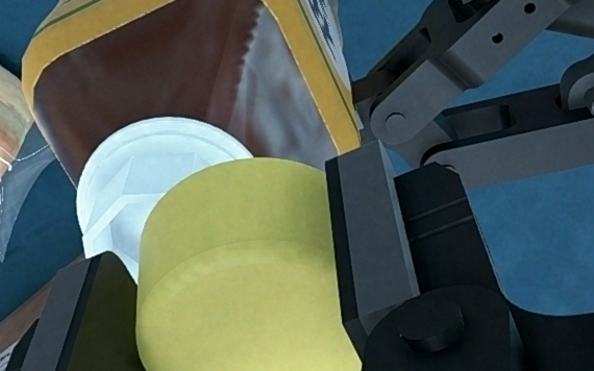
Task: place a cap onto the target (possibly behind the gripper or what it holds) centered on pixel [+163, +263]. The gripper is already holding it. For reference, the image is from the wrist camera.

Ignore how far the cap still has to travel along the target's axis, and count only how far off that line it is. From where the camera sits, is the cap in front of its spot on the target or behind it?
in front
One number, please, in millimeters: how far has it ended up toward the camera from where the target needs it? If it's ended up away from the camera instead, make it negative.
+14.0 mm
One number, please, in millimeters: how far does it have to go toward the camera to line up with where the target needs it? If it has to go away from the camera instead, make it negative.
-14.0 mm
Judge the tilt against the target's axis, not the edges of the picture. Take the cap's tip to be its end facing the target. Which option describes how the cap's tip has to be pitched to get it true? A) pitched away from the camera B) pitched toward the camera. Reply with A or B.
A
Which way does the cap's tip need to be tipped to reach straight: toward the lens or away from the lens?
Away from the lens, by 9.3°.
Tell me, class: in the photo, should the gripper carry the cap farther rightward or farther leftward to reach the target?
It should carry it farther leftward.
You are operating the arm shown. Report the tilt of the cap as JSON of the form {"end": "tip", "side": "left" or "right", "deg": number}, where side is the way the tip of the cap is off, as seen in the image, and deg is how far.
{"end": "tip", "side": "left", "deg": 4.9}
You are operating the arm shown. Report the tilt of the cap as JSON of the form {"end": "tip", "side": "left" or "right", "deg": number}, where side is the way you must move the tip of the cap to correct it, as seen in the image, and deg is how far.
{"end": "tip", "side": "right", "deg": 4.9}
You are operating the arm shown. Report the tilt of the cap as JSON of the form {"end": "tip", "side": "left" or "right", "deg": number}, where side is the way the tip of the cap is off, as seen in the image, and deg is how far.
{"end": "tip", "side": "left", "deg": 4.9}
